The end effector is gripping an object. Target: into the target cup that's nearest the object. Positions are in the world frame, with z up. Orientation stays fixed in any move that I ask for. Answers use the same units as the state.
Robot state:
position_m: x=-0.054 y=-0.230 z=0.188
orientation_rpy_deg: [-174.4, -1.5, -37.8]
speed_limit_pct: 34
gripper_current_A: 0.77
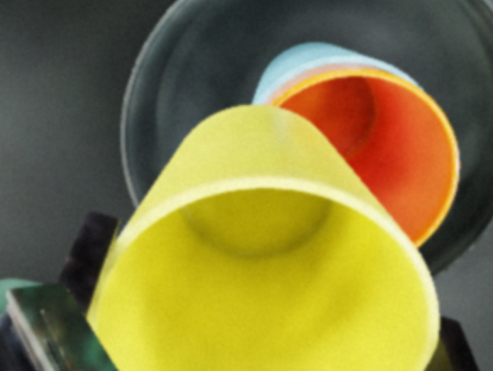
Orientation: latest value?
[-174.4, -1.5, -37.8]

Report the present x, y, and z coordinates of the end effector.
x=-0.054 y=-0.230 z=0.188
